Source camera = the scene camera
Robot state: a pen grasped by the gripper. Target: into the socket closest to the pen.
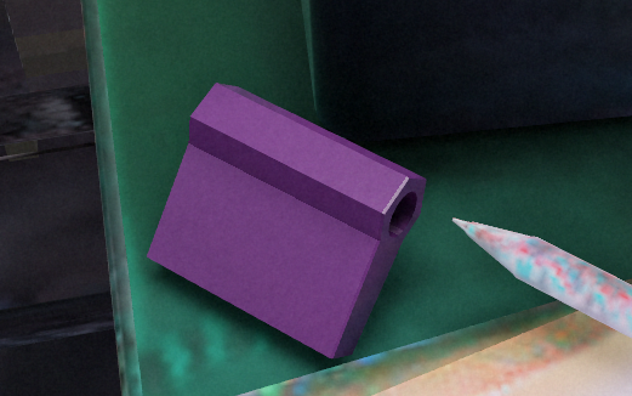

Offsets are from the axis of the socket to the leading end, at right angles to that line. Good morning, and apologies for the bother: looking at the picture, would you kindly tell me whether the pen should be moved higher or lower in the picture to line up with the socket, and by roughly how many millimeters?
Lower, by 3 mm
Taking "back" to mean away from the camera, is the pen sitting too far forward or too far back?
too far back
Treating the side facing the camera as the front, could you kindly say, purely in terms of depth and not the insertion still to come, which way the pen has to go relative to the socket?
Toward the front
